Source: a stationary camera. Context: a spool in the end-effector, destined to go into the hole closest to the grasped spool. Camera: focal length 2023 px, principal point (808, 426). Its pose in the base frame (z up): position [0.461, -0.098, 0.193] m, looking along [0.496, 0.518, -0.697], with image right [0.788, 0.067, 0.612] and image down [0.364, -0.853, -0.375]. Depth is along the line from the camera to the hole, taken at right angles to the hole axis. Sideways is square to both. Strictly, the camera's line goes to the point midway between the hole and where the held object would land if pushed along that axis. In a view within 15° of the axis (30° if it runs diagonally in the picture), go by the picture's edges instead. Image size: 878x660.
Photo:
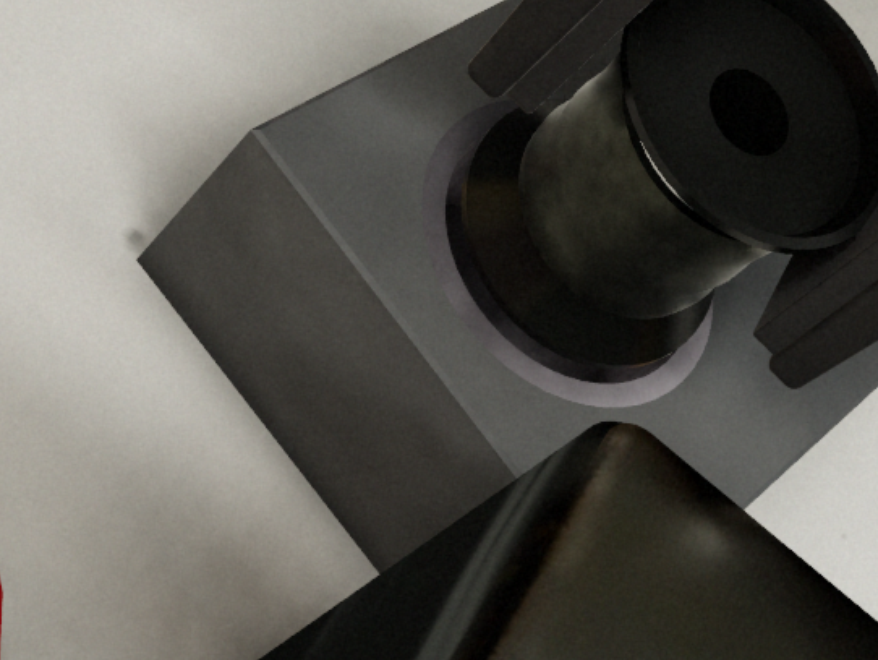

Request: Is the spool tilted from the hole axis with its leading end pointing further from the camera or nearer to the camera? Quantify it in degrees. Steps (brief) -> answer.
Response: If it were straight, the spool would be seen about 44° from end-on
It's seen about 39° from end-on
Its tail end leans 44 - 39 = 5° nearer to the camera, so its leading end points further from the camera
Answer: Further, 5°
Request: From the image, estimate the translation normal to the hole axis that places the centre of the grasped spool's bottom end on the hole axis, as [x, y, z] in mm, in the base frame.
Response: [-0.2, -0.7, 0.0]
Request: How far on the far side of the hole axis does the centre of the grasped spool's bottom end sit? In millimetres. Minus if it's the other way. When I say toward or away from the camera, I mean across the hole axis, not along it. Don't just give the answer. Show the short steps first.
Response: Leading end at (591, 234), hole at (574, 250)
Gap along the axis ≈ 2.9 mm
Pushed straight in, it lands at (577, 245)
Its miss has a component of 4.9 px further from the camera
Scale that way ≈ 6.65 px/mm
Offset = 4.9 / 6.65 = 0.7 mm
Answer: 0.7
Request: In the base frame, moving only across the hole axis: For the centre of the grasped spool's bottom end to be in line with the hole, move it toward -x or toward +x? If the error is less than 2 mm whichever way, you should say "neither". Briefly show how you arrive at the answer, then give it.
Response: Move toward the bottom of the picture ≈ 0.2 mm, along [0.84, -0.54, 0.00]
Move further from the camera ≈ -0.7 mm, along [0.54, 0.84, 0.00]
x: 0.2 × 0.84 + -0.7 × 0.54 = -0.2 mm
Answer: neither
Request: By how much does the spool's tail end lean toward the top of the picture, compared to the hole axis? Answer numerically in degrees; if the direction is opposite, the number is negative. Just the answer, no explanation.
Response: -1
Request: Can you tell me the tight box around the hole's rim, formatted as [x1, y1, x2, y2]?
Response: [445, 121, 692, 383]
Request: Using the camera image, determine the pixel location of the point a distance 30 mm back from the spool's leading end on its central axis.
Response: (743, 116)
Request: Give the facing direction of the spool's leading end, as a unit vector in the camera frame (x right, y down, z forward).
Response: [-0.58, 0.31, 0.76]
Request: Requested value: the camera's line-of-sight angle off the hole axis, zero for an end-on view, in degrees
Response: 43°
